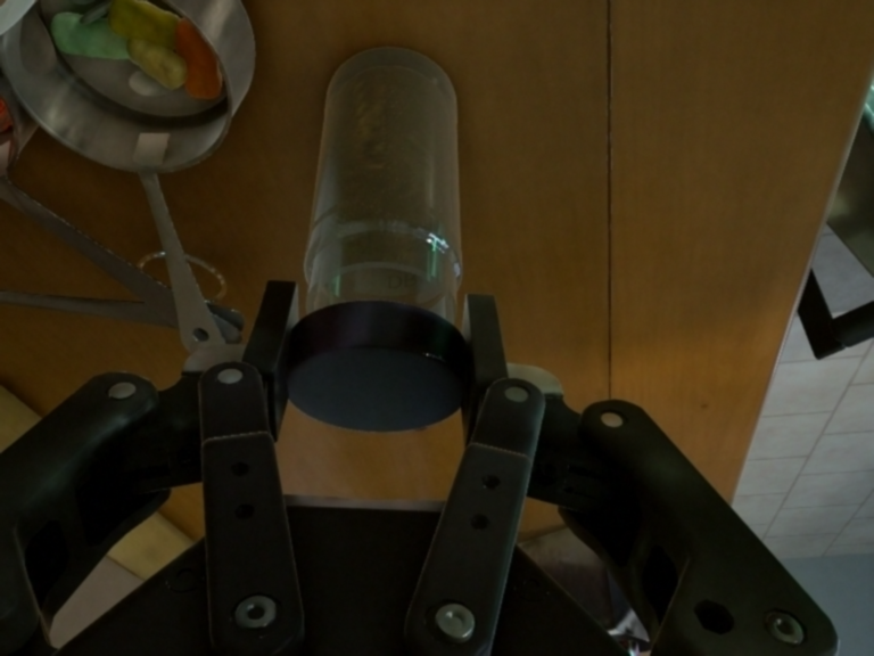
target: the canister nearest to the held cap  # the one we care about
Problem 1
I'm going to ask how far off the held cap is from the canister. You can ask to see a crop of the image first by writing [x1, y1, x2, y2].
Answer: [250, 160, 550, 460]
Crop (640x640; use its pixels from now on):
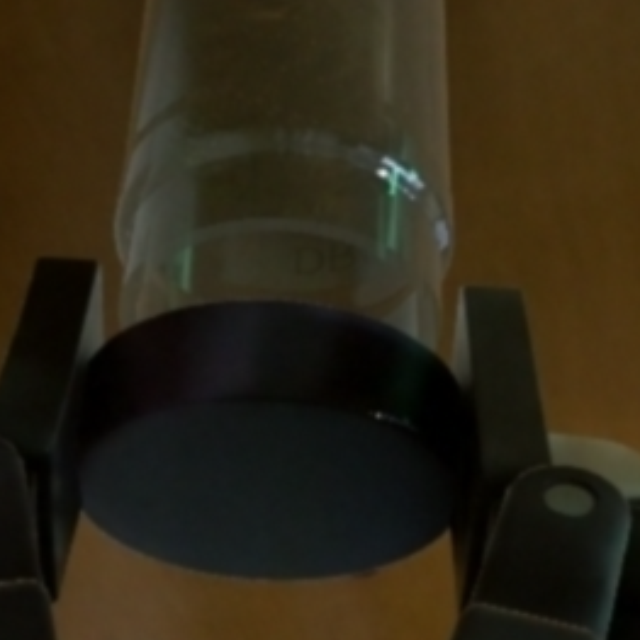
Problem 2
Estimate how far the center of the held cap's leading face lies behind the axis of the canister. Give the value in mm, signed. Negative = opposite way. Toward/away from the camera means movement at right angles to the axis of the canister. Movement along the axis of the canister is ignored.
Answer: 0.6
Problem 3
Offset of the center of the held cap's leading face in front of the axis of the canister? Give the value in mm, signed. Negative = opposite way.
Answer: -0.6
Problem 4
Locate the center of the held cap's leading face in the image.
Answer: (273, 407)
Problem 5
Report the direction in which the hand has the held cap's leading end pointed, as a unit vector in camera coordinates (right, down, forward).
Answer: [0.01, -0.84, 0.55]
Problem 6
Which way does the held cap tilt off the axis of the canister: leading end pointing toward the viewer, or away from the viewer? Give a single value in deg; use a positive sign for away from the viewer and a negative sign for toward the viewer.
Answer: -3
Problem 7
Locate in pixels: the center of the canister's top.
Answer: (280, 324)
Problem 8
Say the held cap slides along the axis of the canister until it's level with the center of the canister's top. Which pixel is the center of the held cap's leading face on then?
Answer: (277, 327)
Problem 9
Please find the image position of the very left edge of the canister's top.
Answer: (117, 316)
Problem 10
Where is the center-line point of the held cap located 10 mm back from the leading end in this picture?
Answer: (268, 483)
